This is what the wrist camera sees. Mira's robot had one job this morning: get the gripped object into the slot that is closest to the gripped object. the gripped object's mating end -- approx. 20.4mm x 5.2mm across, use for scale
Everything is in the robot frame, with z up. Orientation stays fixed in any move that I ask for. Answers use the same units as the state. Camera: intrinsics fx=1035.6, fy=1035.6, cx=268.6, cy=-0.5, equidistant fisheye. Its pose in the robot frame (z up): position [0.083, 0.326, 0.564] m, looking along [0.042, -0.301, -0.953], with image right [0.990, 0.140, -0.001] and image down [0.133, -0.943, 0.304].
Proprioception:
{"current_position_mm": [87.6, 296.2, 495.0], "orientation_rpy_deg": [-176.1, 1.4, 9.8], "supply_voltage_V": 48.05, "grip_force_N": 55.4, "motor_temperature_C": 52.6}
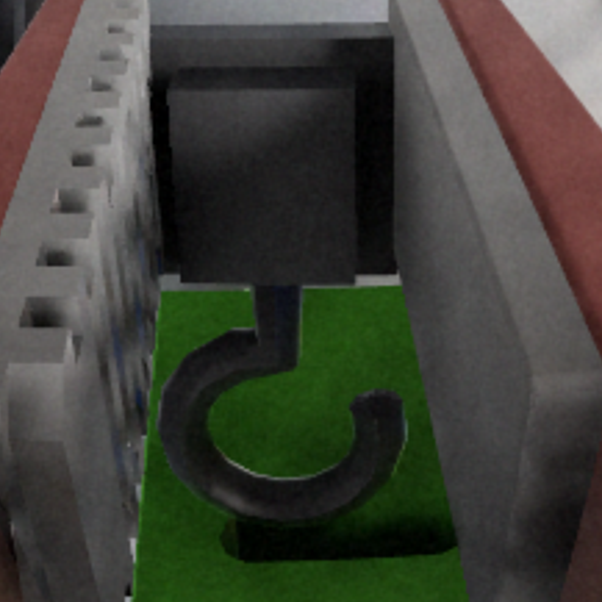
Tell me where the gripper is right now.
[87.6, 296.2, 495.0]

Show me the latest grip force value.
55.4 N

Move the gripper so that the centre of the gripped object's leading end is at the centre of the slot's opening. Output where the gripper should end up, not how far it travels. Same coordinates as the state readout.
[92.8, 295.3, 494.6]
